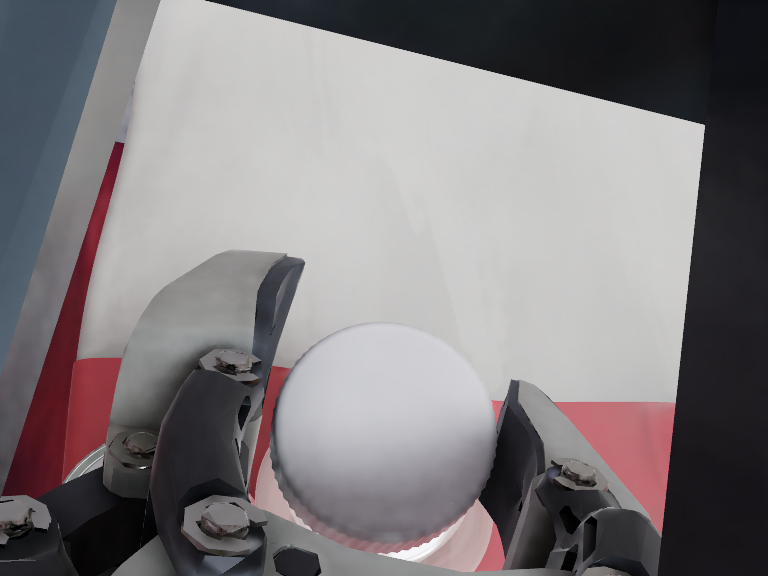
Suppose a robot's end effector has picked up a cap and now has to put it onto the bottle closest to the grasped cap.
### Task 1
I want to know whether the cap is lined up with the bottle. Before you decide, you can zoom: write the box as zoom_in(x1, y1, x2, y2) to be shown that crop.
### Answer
zoom_in(210, 236, 550, 576)
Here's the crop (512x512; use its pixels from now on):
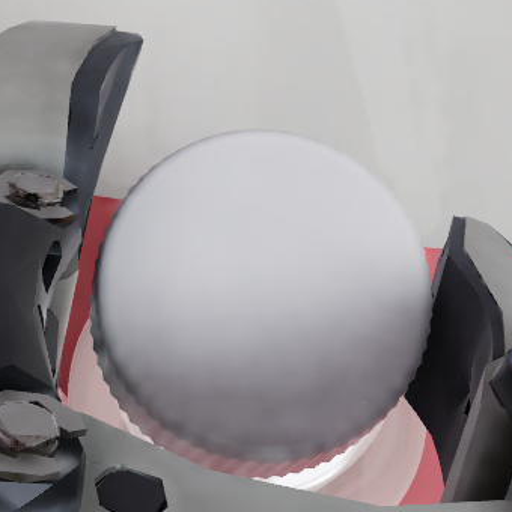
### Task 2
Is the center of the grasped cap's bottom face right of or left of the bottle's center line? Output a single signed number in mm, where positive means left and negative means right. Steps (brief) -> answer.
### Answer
Lower end at (253, 310), bottle at (255, 346)
Gap along the axis ≈ 26.2 mm
Pushed straight on, it lands at (249, 345)
Its miss has a component of 5.8 px left
Scale that way ≈ 6.91 px/mm
Offset = 5.8 / 6.91 = 0.8 mm
Final answer: 0.8
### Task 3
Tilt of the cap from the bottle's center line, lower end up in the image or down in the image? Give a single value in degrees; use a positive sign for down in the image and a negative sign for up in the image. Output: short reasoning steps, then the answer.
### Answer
Lower end at (253, 310)
10 mm back along its center line: (264, 291)
If it were straight, that would be at (255, 293)
The difference has a component of 2.9 px up in the image
At about 8.3 px/mm, that's 2.9 / 8.3 = 0.3 mm
Its top leans asin(0.3 / 10) = 2° that way, so its lower end points down in the image
Final answer: 2
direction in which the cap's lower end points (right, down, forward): [-0.13, 0.39, 0.91]
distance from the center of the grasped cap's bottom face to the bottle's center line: 0.8 mm
